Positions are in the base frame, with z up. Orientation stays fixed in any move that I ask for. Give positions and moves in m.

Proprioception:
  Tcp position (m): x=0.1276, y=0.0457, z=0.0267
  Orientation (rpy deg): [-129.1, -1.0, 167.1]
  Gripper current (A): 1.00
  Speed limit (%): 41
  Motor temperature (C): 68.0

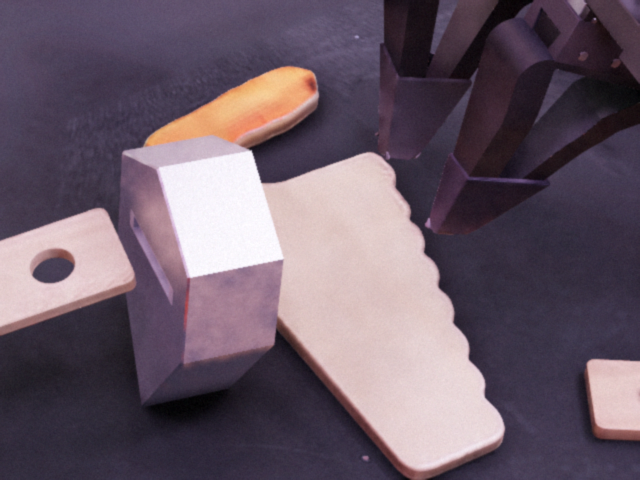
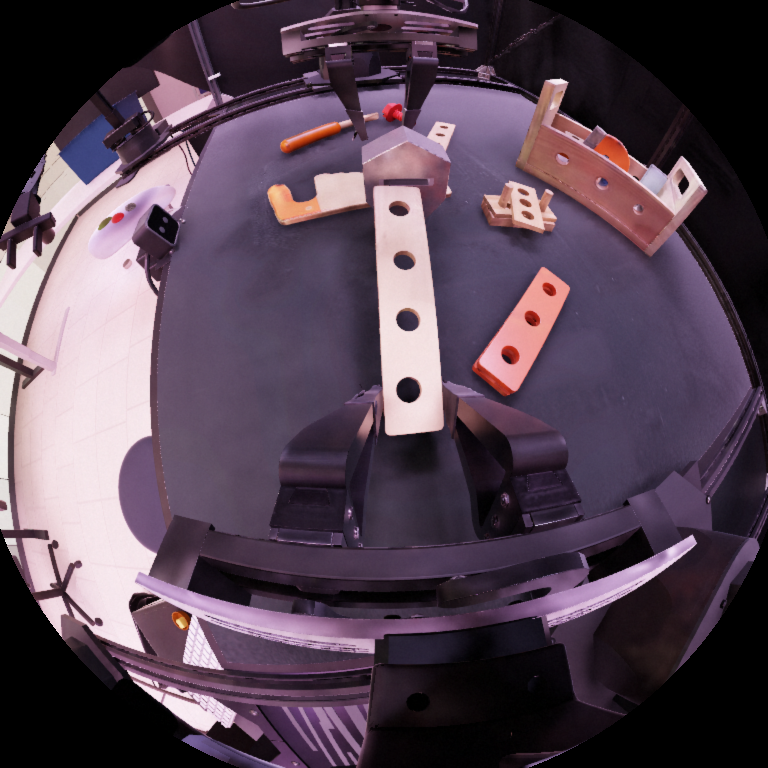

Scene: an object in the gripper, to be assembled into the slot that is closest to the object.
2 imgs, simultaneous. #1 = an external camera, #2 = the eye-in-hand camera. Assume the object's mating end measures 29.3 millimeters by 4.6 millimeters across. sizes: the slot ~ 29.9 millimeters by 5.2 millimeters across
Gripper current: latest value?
1.00 A
